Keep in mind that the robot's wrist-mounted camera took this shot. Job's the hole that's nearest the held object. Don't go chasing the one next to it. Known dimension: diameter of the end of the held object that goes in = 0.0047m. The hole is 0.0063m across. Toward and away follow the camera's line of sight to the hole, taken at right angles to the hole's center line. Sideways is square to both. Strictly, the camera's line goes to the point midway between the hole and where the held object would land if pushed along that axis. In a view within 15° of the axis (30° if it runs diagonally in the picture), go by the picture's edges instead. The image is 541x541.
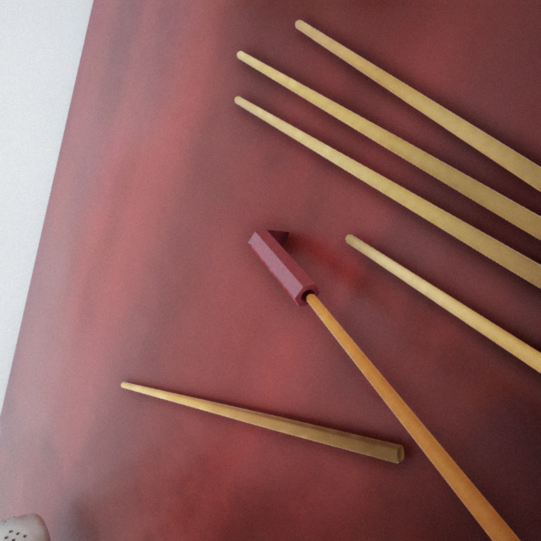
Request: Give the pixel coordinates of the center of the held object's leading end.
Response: [309, 296]

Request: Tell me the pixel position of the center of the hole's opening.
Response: [307, 295]

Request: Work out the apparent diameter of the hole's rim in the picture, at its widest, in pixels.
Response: 15 px

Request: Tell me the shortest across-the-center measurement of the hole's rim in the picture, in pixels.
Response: 9 px

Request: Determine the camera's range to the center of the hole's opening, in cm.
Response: 19.3 cm

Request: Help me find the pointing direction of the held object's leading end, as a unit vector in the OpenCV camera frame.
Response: [-0.45, -0.60, 0.66]

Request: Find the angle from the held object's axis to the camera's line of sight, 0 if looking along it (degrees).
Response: 54°

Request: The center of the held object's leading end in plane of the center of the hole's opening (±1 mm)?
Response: Yes

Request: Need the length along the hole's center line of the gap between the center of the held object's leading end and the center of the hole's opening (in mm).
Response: 0.7 mm

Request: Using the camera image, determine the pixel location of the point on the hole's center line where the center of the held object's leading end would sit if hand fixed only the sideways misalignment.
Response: [308, 296]

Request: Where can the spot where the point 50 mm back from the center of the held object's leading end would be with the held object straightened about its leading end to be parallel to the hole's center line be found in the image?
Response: [381, 380]

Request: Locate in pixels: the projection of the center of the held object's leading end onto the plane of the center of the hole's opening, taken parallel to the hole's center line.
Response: [308, 295]

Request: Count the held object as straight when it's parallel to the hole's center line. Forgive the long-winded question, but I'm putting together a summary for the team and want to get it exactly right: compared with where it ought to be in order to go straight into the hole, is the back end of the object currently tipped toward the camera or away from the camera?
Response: Away

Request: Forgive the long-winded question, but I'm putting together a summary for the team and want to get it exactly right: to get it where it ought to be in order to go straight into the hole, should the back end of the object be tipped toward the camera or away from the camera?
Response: Toward
